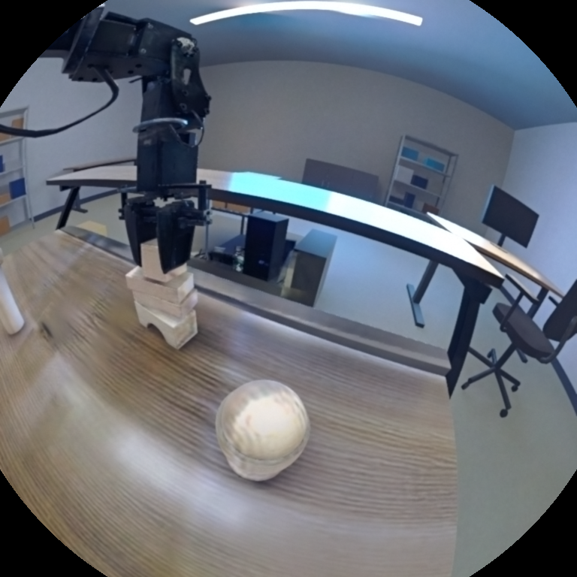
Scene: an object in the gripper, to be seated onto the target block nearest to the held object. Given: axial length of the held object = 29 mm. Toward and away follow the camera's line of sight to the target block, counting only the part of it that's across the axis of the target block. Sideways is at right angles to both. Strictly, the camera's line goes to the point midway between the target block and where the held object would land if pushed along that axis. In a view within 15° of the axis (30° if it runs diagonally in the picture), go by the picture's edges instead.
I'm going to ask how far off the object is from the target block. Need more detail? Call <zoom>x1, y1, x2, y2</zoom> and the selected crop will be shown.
<zoom>100, 180, 240, 320</zoom>
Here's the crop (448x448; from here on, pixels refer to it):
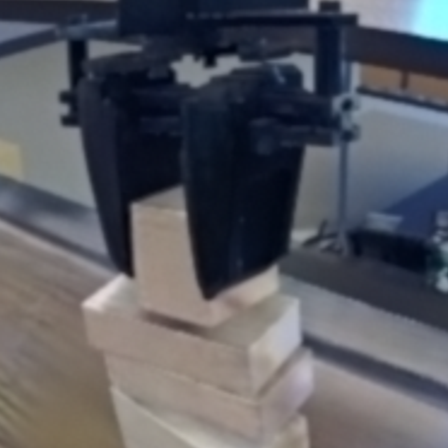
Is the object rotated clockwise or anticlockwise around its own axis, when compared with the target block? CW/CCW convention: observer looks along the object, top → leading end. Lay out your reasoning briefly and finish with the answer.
Across its leading end, its midline runs from (173, 318) to (241, 282)
Matched to the target block, that would run from (179, 319) to (236, 281)
So it's rolled about 8° clockwise
Answer: clockwise
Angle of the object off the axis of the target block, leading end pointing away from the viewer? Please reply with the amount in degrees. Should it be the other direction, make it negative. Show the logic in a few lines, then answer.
Leading end at (208, 299)
10 mm back along its center line: (205, 264)
If it were straight, that would be at (205, 266)
The difference has a component of 2.4 px away from the viewer
At about 1.72 px/mm, that's 2.4 / 1.72 = 1.4 mm
Its top leans asin(1.4 / 10) = 8° that way, so its leading end points toward the viewer
Answer: -8
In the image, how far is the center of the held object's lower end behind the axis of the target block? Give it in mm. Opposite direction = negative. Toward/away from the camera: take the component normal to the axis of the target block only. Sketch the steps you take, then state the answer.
Leading end at (208, 299), target block at (186, 300)
Gap along the axis ≈ 4.1 mm
Pushed straight on, it lands at (210, 312)
Its miss has a component of 14.9 px toward the viewer
Scale that way ≈ 1.8 px/mm
Offset = 14.9 / 1.8 = 8.3 mm
Answer: -8.3
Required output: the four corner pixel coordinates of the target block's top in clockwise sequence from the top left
(80, 304), (139, 259), (299, 298), (247, 351)
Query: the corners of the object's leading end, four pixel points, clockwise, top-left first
(138, 308), (206, 274), (279, 290), (212, 328)
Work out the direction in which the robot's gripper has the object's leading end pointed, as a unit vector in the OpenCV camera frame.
[-0.10, 0.90, 0.43]
